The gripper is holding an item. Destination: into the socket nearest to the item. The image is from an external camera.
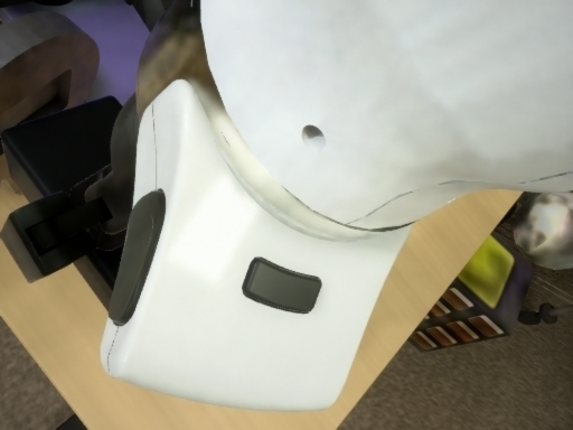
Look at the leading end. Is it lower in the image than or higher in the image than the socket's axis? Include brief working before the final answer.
Leading end at (60, 132), socket at (27, 117)
Gap along the axis ≈ 26.3 mm
Pushed straight in, it lands at (28, 106)
Its miss has a component of 9.1 px up in the image
Scale that way ≈ 1.53 px/mm
Offset = 9.1 / 1.53 = 5.9 mm
Answer: Higher
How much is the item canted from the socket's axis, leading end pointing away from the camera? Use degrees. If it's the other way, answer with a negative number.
18
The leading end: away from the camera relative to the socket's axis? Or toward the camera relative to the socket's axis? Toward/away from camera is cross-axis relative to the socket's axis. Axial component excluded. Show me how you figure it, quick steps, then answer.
Leading end at (60, 132), socket at (27, 117)
Gap along the axis ≈ 26.3 mm
Pushed straight in, it lands at (28, 106)
Its miss has a component of 7.4 px toward the camera
Scale that way ≈ 0.64 px/mm
Offset = 7.4 / 0.64 = 11.6 mm
Answer: Toward
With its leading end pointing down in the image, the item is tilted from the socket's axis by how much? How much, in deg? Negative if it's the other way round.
-11
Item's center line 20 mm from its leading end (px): (77, 154)
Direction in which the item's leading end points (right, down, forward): [-0.65, -0.73, 0.23]
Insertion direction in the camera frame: [-0.75, -0.65, -0.12]
